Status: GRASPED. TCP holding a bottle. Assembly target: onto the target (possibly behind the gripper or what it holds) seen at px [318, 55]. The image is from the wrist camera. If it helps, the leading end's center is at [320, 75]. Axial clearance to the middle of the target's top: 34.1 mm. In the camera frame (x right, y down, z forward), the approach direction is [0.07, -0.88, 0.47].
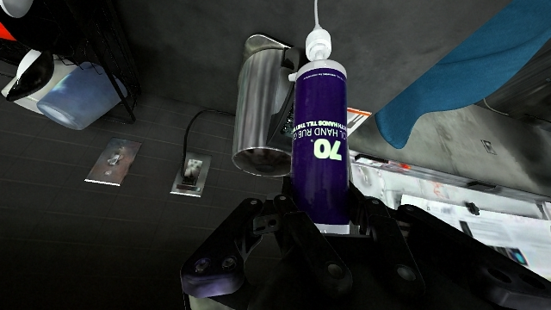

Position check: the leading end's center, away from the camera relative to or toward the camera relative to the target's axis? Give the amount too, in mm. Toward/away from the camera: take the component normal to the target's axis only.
Toward, 2 mm
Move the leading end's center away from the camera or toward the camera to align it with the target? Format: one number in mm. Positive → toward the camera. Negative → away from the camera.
-2
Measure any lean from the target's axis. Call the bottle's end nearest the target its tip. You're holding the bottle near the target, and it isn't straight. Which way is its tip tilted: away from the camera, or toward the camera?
toward
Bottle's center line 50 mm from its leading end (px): [319, 123]
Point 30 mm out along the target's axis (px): [319, 73]
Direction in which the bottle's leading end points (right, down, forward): [0.07, -0.97, 0.24]
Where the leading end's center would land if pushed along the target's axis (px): [318, 53]
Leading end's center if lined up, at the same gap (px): [320, 76]
